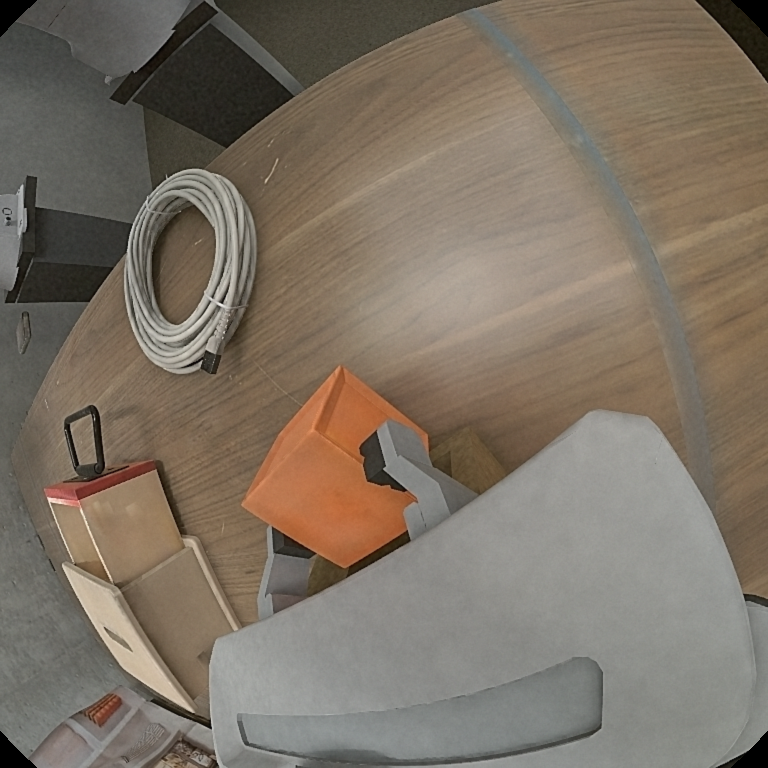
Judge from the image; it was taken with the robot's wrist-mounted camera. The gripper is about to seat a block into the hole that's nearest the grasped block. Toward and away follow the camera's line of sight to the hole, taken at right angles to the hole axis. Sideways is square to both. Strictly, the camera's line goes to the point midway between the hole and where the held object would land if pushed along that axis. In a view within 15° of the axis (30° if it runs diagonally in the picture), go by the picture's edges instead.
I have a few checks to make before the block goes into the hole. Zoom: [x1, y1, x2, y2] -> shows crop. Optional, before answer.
[220, 320, 540, 640]
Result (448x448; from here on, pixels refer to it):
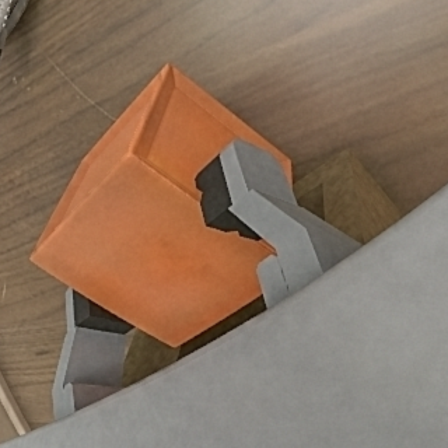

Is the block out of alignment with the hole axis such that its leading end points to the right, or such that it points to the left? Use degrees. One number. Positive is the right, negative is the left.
9

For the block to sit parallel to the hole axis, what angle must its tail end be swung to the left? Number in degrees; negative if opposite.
-9
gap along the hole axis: 1.06 cm
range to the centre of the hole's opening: 17.2 cm
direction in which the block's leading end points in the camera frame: [0.75, 0.62, 0.24]
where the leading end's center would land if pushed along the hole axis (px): (256, 273)
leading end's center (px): (236, 253)
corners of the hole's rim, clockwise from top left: (205, 254), (322, 182), (328, 293), (175, 364)

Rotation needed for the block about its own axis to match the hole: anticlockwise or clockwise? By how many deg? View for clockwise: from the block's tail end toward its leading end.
1 degree anticlockwise

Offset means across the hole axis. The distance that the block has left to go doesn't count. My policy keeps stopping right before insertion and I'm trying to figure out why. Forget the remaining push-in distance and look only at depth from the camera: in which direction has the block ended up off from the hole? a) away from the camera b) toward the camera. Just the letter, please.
b

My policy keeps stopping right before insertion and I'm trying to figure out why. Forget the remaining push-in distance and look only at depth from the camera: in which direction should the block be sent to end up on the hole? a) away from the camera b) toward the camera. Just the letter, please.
a
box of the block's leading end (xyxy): [174, 159, 298, 349]
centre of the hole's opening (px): (254, 271)
